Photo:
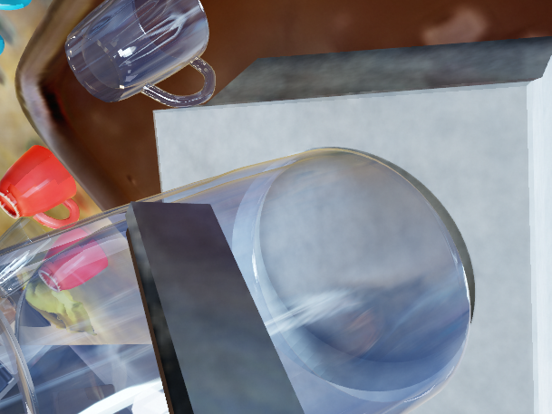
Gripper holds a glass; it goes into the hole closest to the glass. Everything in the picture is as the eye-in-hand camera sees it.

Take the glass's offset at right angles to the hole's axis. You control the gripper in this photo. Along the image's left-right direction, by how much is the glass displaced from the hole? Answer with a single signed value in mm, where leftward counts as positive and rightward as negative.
-6 mm
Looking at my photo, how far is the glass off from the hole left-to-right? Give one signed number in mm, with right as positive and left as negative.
+6 mm
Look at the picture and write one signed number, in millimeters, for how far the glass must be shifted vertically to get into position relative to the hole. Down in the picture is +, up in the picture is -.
+4 mm
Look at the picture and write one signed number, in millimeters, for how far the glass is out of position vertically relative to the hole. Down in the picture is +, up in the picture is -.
-4 mm
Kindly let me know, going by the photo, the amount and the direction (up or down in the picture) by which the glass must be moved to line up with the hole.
Down, 4 mm
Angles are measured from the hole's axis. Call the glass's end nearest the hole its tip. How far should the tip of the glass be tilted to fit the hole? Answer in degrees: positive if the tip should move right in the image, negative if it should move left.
-15°
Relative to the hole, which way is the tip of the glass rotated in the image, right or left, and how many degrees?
Right, 15 degrees
